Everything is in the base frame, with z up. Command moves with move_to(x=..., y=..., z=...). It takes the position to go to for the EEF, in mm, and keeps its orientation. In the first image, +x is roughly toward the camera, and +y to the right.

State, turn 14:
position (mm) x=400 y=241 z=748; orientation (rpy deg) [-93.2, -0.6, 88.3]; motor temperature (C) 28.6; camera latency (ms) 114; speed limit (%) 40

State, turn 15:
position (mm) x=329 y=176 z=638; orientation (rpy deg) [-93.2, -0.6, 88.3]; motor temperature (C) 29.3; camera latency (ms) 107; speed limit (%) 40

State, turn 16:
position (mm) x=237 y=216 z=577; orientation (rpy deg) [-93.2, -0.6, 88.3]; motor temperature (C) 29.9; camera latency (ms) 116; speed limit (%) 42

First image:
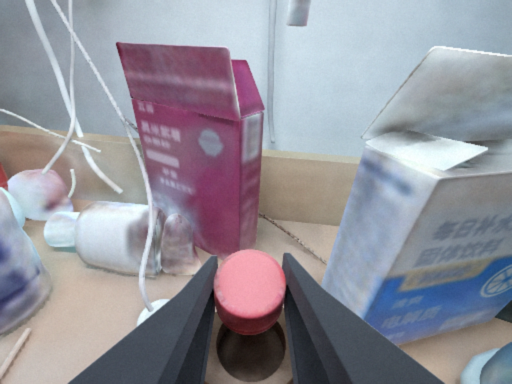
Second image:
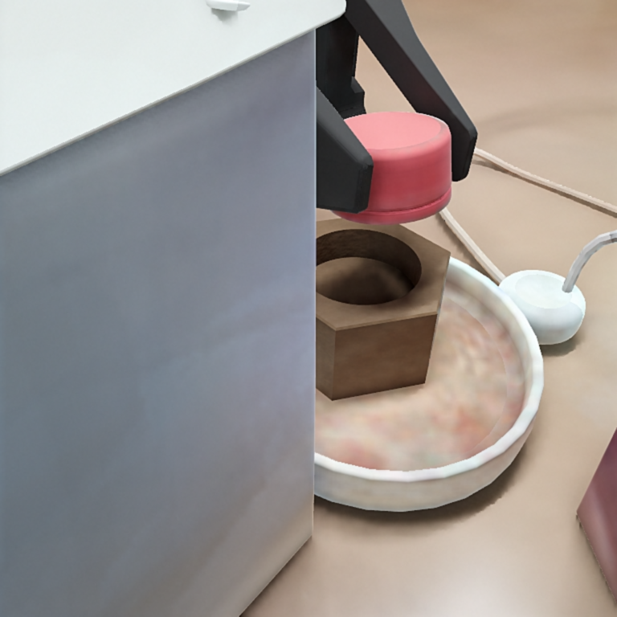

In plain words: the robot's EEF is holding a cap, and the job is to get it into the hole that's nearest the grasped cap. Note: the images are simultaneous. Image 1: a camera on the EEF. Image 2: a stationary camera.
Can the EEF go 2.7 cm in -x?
move_to(x=210, y=216, z=577)
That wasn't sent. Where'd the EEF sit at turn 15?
x=329 y=176 z=638
